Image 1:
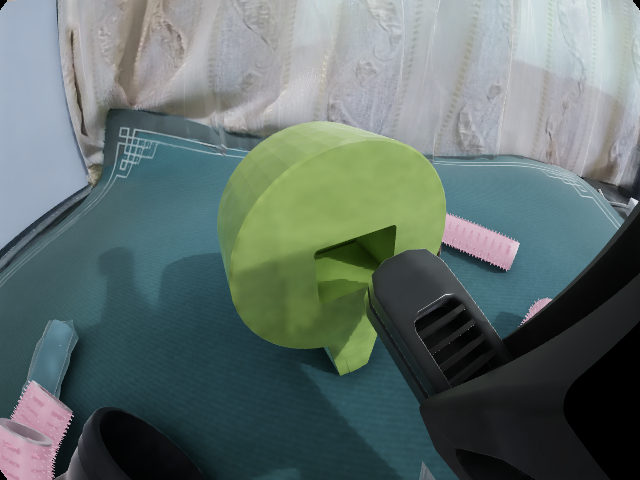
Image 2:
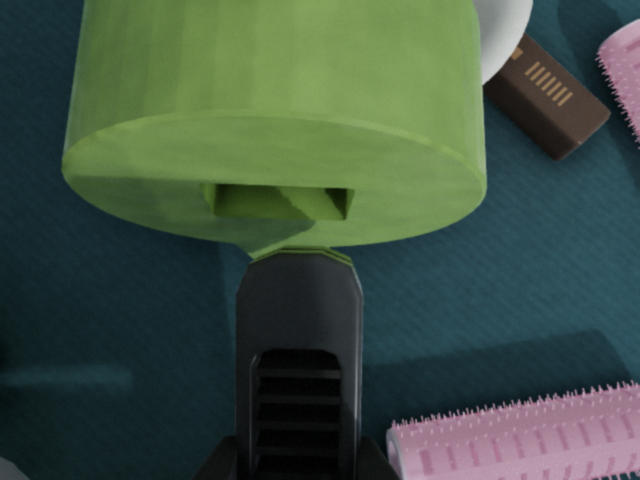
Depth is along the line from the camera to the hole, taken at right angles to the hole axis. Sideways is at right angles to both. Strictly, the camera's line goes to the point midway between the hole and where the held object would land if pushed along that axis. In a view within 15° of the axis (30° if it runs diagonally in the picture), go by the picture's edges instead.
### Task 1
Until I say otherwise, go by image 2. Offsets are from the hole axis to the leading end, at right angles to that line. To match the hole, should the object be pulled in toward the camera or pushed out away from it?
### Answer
Pushed out

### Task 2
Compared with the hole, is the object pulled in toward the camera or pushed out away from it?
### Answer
Pulled in

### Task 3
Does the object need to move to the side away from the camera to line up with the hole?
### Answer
Yes

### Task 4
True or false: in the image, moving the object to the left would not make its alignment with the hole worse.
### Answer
True

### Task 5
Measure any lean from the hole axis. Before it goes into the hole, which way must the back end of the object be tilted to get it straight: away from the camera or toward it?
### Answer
The back end must be tilted 18.2° toward the camera.

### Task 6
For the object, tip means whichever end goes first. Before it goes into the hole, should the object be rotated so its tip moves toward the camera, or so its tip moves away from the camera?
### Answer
It should be rotated so its tip moves away from the camera.

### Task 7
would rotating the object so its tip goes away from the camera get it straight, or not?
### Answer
yes

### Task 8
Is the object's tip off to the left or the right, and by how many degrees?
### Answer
The left, 1.6°

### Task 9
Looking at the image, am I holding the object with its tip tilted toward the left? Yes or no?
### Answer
Yes

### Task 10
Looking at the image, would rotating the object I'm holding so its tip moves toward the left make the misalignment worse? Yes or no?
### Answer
Yes
